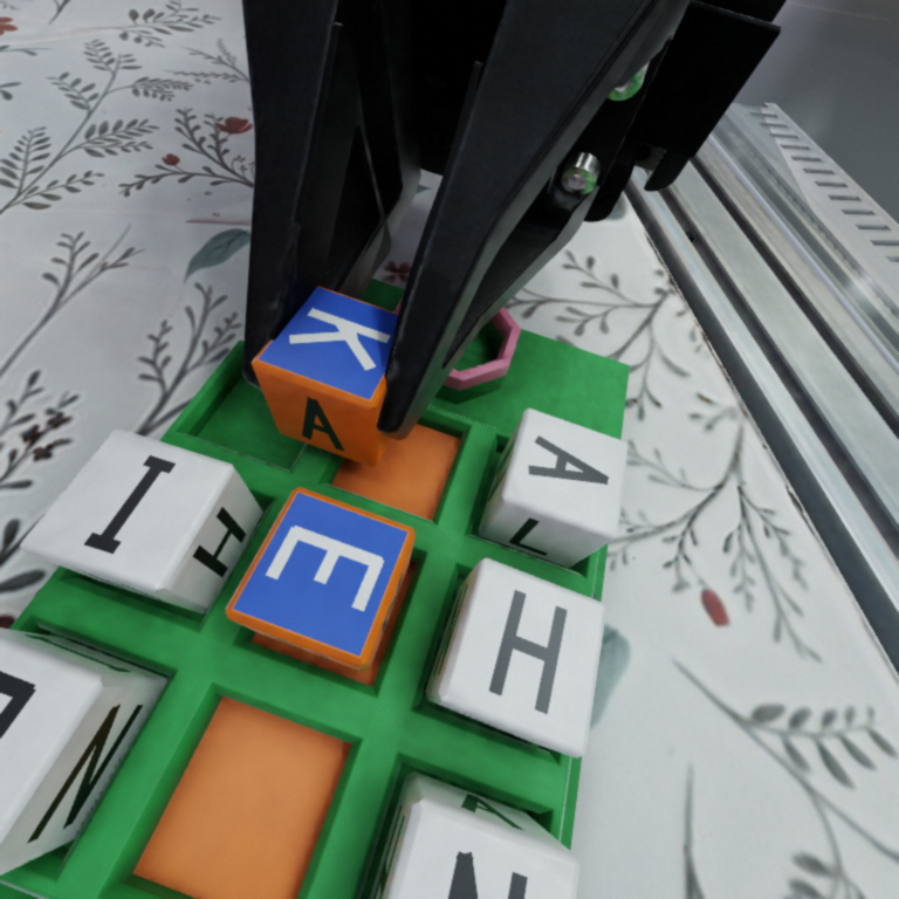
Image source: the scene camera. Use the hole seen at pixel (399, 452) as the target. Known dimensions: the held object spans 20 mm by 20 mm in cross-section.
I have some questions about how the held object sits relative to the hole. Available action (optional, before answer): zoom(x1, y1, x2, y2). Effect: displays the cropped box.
zoom(170, 260, 580, 670)
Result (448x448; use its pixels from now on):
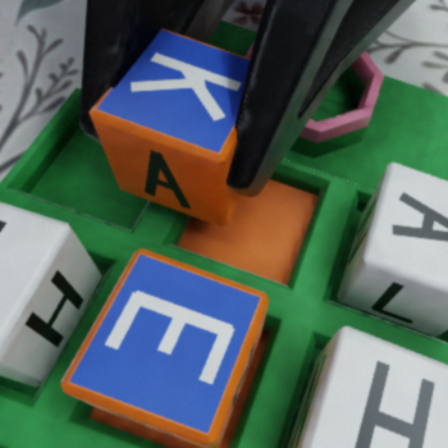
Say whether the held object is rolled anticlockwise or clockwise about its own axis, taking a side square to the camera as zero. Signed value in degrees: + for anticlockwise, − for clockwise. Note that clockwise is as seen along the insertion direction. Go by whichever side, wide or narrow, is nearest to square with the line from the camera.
-31
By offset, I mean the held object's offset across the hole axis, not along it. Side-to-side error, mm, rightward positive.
-9.8 mm
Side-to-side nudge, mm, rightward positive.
9.8 mm
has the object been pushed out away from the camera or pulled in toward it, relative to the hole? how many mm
pushed out away from the camera, 6.4 mm
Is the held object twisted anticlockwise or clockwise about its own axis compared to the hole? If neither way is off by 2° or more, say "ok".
ok
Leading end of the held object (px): x=196, y=165
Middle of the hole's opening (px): x=251, y=210
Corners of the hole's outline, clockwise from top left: x=217, y=142, x=328, y=181, x=291, y=287, x=164, y=242
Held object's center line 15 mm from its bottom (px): x=189, y=109
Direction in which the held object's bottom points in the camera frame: [-0.13, 0.49, 0.86]
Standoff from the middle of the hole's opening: 5.3 mm
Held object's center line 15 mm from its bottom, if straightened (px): x=190, y=110
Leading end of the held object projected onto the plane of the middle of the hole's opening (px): x=198, y=181
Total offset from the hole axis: 11.7 mm
